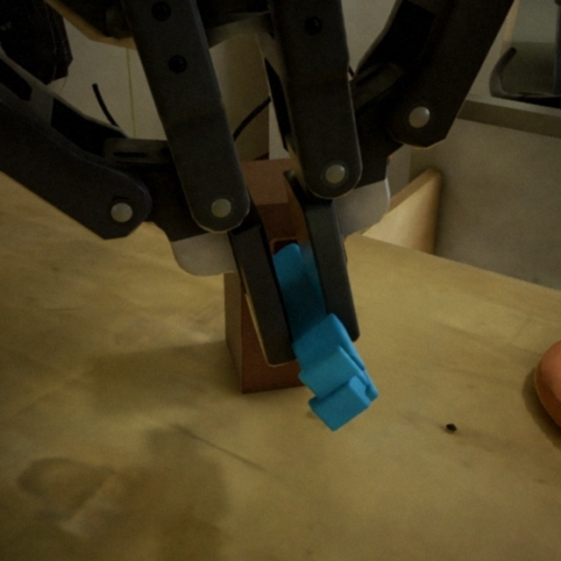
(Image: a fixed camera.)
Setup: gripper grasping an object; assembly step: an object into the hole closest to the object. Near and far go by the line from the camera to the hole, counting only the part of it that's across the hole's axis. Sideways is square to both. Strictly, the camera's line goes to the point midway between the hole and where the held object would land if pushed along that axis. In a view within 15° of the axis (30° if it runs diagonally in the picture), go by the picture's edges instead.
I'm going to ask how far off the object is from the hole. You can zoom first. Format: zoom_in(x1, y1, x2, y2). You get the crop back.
zoom_in(180, 150, 360, 330)
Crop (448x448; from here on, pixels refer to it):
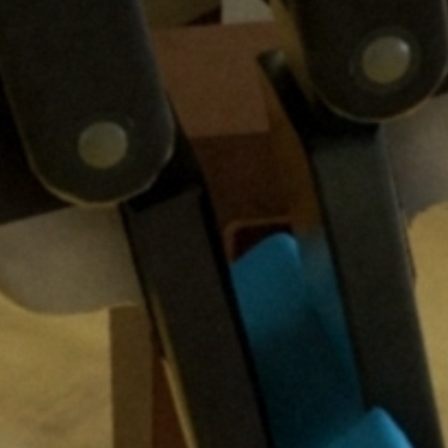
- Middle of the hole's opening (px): (289, 260)
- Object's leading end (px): (260, 284)
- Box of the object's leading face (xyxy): [199, 228, 317, 339]
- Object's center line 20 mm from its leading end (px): (307, 381)
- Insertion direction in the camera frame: [-0.23, -0.49, 0.84]
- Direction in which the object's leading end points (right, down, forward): [-0.22, -0.49, 0.85]
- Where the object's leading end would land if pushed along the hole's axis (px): (244, 252)
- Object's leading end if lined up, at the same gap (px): (306, 292)

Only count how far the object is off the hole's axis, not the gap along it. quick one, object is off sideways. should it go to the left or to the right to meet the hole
to the right

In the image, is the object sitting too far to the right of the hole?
No

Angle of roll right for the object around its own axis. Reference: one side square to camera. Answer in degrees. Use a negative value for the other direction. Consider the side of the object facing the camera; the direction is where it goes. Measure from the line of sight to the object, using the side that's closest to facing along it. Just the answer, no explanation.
-13

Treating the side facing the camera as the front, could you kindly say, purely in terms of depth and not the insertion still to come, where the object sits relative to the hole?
In front of it

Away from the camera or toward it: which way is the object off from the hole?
toward

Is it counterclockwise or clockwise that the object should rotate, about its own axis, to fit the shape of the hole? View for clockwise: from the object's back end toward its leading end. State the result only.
Clockwise

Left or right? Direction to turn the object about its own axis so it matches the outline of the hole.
Right
